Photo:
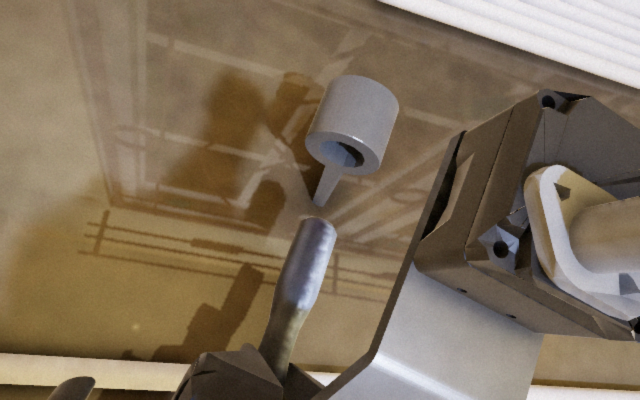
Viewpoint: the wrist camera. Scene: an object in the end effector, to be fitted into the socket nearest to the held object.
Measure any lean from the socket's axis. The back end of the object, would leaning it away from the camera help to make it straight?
Yes
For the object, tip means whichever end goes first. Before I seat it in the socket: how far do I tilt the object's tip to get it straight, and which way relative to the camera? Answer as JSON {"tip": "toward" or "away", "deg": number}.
{"tip": "toward", "deg": 12}
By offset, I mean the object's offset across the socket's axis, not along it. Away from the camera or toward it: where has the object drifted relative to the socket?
Away from it
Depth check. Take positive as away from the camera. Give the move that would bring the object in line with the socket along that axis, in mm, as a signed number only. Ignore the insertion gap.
-3.0
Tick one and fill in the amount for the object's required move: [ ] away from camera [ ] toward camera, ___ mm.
Toward camera, 3.0 mm
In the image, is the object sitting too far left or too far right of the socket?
Right
